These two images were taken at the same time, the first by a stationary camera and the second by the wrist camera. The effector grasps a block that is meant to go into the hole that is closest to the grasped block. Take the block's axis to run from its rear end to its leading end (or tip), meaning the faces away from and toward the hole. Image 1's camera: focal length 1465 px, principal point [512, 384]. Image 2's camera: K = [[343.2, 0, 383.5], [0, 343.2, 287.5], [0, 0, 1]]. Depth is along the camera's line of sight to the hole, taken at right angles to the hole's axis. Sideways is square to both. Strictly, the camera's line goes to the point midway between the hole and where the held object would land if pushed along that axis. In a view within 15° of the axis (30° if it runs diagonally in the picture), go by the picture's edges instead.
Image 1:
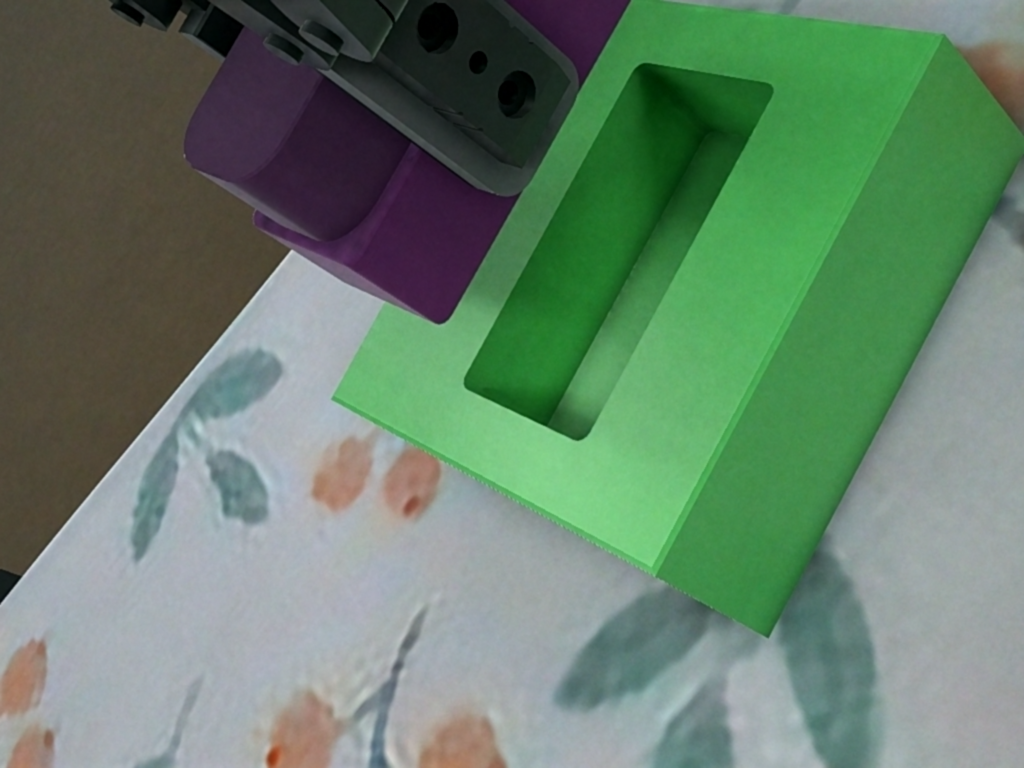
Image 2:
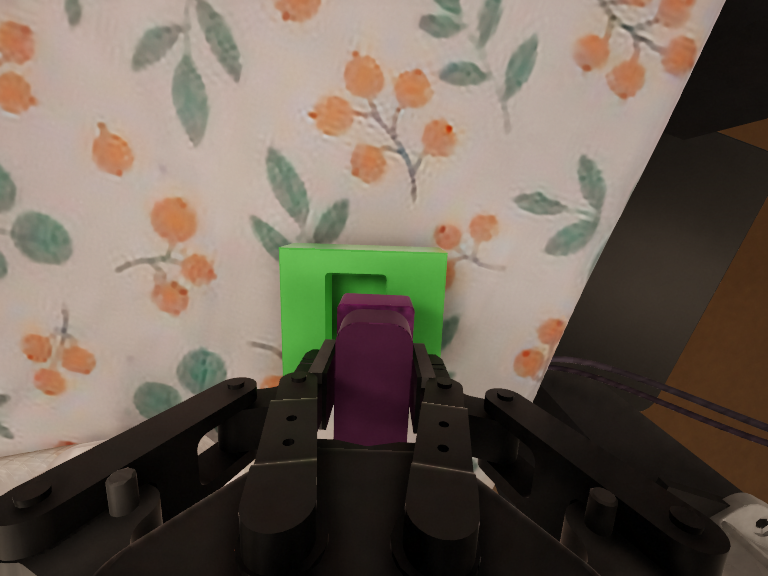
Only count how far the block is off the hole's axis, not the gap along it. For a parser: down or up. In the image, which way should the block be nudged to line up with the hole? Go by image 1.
down
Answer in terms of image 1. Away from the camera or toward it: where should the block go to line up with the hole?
Toward it
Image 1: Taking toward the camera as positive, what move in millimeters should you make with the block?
12.2 mm
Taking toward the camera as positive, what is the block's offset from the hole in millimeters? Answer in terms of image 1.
-12.2 mm
